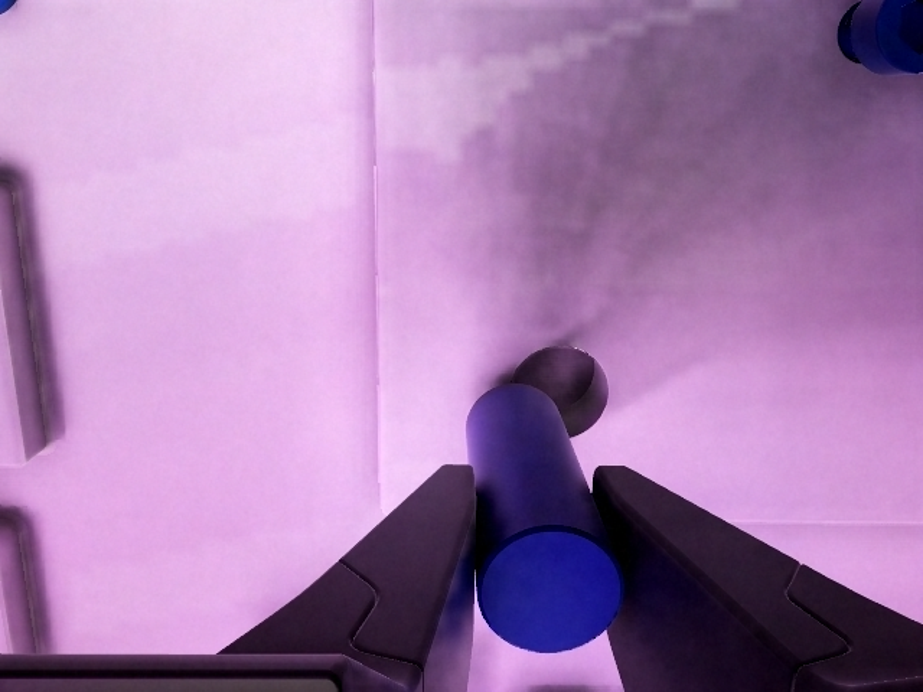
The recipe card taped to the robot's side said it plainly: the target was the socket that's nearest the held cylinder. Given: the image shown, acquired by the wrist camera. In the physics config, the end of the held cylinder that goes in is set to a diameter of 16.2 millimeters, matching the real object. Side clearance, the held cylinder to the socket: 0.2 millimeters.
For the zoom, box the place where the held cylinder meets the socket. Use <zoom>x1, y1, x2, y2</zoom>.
<zoom>270, 280, 630, 640</zoom>
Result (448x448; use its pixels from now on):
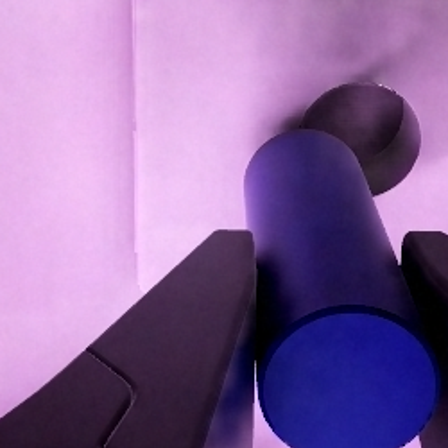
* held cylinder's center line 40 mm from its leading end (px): (333, 338)
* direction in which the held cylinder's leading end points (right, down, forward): [-0.01, -0.27, 0.96]
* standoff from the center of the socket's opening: 4.0 mm
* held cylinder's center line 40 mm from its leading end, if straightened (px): (333, 341)
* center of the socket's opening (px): (359, 141)
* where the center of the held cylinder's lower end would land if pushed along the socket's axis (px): (301, 173)
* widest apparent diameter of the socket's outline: 123 px
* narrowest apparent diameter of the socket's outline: 115 px

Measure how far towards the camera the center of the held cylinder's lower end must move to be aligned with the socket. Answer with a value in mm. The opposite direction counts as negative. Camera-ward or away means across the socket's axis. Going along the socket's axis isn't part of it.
2.3

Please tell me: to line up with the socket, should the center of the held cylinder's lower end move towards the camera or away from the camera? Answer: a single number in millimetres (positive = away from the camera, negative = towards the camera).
-2.3
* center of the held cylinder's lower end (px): (303, 184)
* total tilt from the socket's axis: 0°
